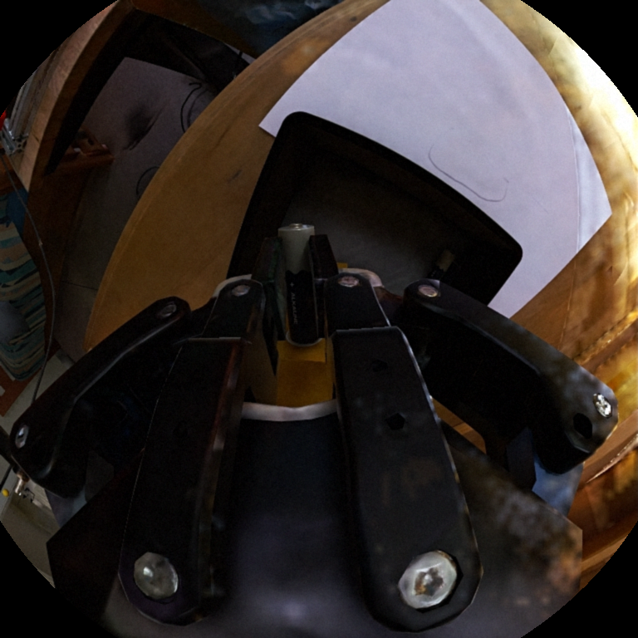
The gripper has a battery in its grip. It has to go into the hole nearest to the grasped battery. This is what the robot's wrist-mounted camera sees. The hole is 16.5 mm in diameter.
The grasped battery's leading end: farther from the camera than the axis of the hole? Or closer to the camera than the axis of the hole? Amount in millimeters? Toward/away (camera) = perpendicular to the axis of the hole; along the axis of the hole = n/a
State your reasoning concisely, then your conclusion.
Leading end at (305, 336), hole at (304, 334)
Gap along the axis ≈ 2.6 mm
Pushed straight in, it lands at (305, 340)
Its miss has a component of 6.3 px closer to the camera
Scale that way ≈ 1.29 px/mm
Offset = 6.3 / 1.29 = 4.9 mm
Final answer: closer, 4.9 mm
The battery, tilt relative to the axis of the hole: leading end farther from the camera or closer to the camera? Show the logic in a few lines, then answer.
Leading end at (305, 336)
50 mm back along its center line: (295, 224)
If it were straight, that would be at (297, 227)
The difference has a component of 3.6 px farther from the camera
At about 0.58 px/mm, that's 3.6 / 0.58 = 6.2 mm
Its rear end leans asin(6.2 / 50) = 7° that way, so its leading end points closer to the camera
Final answer: closer
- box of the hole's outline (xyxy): [287, 324, 321, 345]
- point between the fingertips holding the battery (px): (298, 258)
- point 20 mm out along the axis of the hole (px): (301, 297)
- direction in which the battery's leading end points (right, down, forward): [0.05, 0.89, 0.45]
